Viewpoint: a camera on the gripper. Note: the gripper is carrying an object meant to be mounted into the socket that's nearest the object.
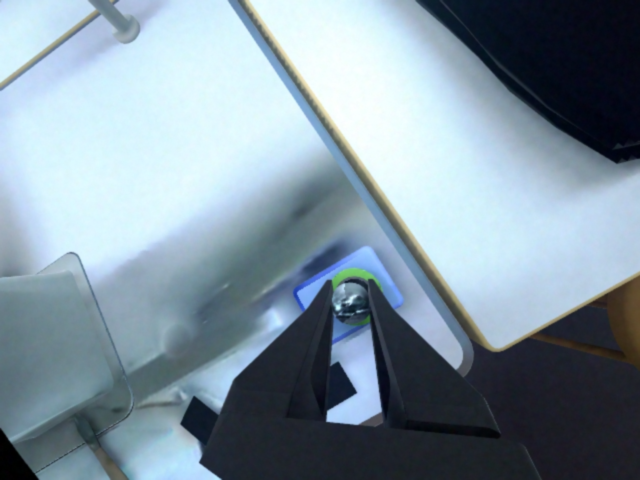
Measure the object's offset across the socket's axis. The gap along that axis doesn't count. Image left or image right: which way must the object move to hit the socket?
Image right
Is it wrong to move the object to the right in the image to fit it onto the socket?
No
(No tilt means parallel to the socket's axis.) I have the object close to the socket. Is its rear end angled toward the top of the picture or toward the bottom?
Bottom
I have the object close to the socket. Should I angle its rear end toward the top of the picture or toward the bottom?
Top
